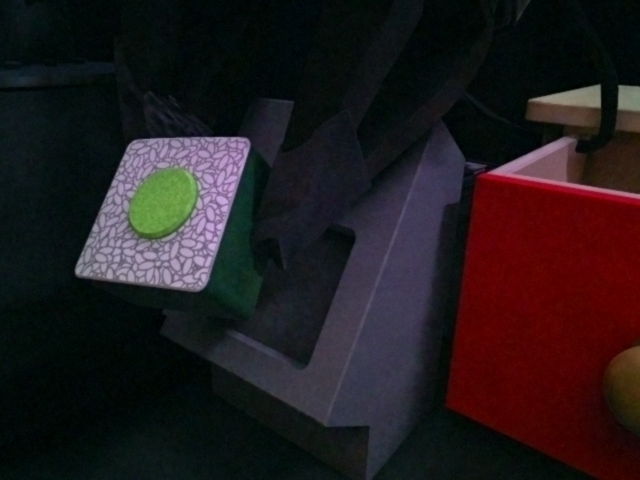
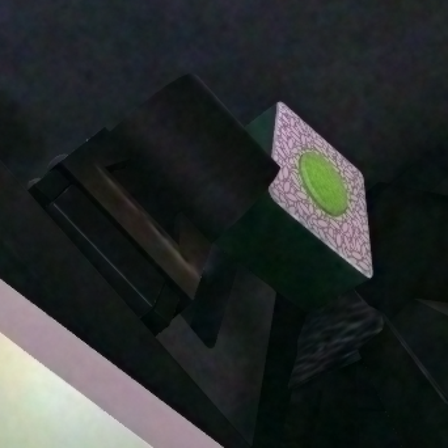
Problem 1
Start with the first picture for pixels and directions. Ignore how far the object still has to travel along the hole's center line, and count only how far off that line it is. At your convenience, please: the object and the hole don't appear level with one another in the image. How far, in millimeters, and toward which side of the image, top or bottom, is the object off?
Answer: Toward the top, 1.7 mm
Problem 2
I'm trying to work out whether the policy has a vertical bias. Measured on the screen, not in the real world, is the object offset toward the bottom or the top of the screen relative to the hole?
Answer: Top
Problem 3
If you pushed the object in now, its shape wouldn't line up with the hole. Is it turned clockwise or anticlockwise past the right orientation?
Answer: It's turned anticlockwise past it.
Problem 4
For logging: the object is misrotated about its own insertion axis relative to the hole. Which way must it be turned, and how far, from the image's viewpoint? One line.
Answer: clockwise 13.7 degrees
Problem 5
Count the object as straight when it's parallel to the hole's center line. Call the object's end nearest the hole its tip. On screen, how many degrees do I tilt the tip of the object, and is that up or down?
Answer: 9.6°, up
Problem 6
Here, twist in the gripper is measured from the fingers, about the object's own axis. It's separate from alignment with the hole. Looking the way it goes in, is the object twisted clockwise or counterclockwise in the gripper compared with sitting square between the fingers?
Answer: It's twisted counterclockwise in the gripper.
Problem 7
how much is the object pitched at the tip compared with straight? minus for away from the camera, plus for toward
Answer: -5.5°
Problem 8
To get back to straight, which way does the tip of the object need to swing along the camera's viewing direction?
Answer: Toward the camera
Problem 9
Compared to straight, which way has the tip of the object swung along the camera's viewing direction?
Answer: Away from the camera
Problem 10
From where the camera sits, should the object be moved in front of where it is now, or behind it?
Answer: in front
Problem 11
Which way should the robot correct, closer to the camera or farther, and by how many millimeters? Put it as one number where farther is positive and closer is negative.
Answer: -5.4 mm
